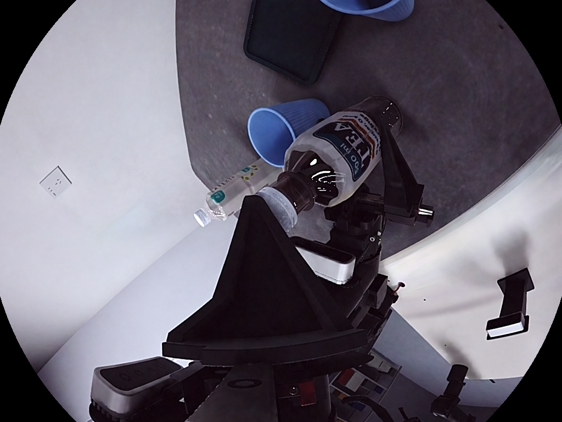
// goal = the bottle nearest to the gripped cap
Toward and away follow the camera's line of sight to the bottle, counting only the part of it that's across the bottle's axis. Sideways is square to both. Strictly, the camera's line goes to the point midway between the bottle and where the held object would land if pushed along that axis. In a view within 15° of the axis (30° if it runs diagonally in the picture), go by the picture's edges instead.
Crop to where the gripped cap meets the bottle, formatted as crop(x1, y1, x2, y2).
crop(250, 150, 350, 250)
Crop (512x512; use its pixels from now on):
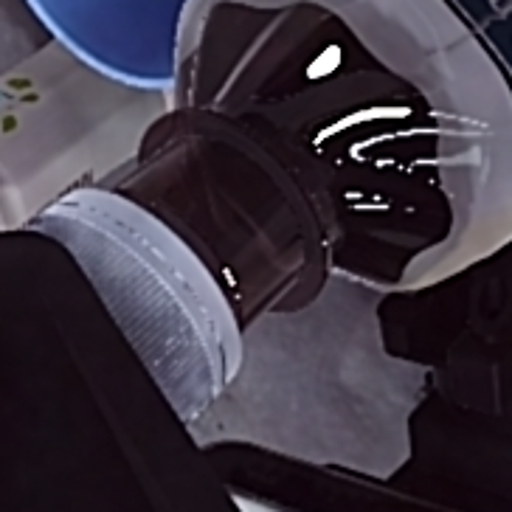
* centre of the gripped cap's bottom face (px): [146, 289]
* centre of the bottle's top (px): [161, 274]
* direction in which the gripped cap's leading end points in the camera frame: [0.66, -0.62, 0.43]
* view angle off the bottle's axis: 59.2 degrees
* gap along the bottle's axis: 2.9 mm
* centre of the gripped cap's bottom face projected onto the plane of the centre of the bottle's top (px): [161, 275]
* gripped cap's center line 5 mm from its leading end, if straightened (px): [119, 313]
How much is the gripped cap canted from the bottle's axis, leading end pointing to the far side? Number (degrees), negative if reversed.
-3.7
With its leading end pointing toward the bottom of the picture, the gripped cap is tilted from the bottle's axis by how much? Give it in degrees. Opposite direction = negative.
-1.2
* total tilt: 3.9 degrees
